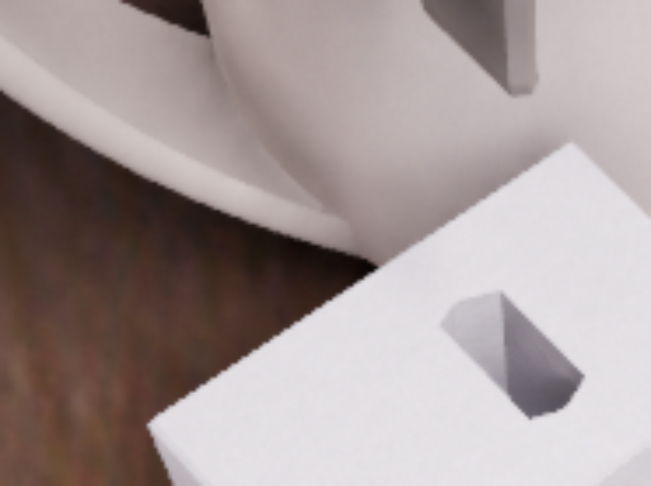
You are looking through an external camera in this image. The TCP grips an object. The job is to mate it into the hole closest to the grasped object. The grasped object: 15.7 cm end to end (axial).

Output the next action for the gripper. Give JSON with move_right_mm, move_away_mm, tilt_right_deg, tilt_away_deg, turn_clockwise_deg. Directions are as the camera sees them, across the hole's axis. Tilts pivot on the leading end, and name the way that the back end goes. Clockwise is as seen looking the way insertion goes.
{"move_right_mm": 0.8, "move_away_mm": -2.7, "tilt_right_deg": -3, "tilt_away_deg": -3, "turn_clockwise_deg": 0}

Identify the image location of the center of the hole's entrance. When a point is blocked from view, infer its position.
[513, 352]

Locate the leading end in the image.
[480, 50]

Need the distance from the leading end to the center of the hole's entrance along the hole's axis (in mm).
28.4

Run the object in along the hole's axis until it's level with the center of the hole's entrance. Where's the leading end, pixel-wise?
[500, 323]

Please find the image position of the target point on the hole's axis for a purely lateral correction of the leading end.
[496, 83]
